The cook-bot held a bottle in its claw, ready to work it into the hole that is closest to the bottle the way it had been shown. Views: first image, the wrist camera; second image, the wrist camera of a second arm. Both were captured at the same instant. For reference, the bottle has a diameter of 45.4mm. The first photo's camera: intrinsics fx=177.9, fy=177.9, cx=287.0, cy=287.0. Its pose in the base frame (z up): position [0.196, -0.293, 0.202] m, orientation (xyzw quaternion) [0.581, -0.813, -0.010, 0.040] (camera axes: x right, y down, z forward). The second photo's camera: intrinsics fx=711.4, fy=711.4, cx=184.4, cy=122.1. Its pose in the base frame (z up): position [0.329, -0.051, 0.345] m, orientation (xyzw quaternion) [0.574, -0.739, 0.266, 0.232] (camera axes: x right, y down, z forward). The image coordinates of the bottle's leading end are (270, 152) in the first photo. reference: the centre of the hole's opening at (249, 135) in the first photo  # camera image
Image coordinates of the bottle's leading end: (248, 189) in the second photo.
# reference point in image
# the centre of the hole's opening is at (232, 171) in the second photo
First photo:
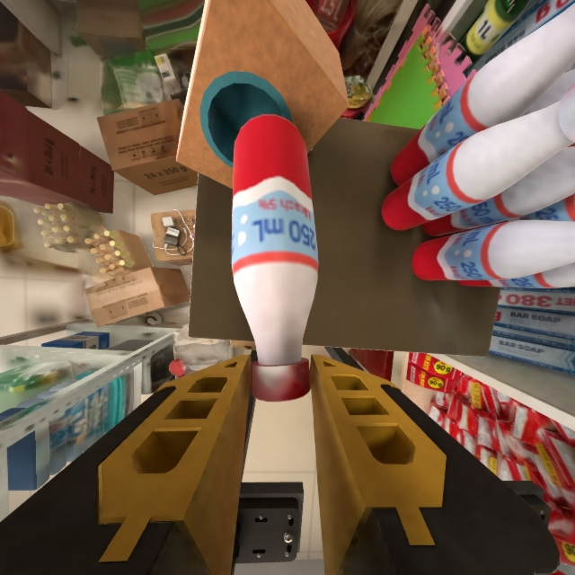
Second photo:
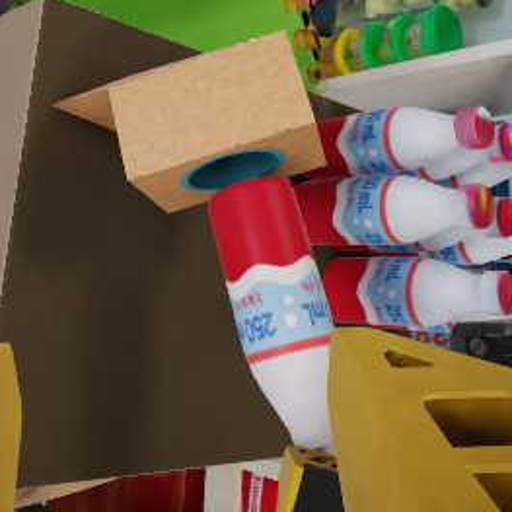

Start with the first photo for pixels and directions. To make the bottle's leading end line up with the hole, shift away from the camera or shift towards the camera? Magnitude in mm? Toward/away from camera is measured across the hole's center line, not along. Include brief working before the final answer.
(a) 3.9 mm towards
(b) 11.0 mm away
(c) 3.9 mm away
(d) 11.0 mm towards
The first photo: leading end at (270, 152), hole at (249, 135)
The second photo: leading end at (248, 189), hole at (232, 171)
Let g be the gap along the axis, d the offset away from the first photo's camera, and s the offset to the right in the first photo
s ≈ 13.5 mm
In the first photo it looks 6.7 mm out along the axis: 0.56 g + 0.82 d - 0.07 s = 6.7
In the second photo it looks 11.6 mm out along the axis: 0.95 g + 0.19 d + 0.25 s = 11.6
Solving: g = 7.9 mm, d = 3.9 mm
Answer: a
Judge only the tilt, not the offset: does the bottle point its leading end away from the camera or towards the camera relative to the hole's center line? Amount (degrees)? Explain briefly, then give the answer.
Leading end at (270, 152)
50 mm back along its center line: (273, 220)
If it were straight, that would be at (272, 219)
The difference has a component of 1.0 px away from the camera
At about 1.11 px/mm, that's 1.0 / 1.11 = 0.9 mm
Its tail end leans asin(0.9 / 50) = 1° that way, so its leading end points towards the camera
Answer: 1° towards
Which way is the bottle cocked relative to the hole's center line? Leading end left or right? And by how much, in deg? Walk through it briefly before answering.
Leading end at (270, 152)
50 mm back along its center line: (273, 220)
If it were straight, that would be at (272, 219)
The difference has a component of 1.3 px right
At about 1.74 px/mm, that's 1.3 / 1.74 = 0.7 mm
Its tail end leans asin(0.7 / 50) = 1° that way, so its leading end points left
Answer: 1° left
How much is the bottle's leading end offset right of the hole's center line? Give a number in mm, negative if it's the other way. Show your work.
Leading end at (270, 152), hole at (249, 135)
Gap along the axis ≈ 7.8 mm
Pushed straight in, it lands at (270, 143)
Its miss has a component of 21.4 px right
Scale that way ≈ 1.58 px/mm
Offset = 21.4 / 1.58 = 13.5 mm
Answer: +13.5
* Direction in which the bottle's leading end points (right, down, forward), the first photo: [-0.06, -0.97, 0.25]
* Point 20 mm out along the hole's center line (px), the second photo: (242, 207)
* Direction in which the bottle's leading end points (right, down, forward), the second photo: [-0.22, -0.90, 0.38]
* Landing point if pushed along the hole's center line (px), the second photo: (244, 176)
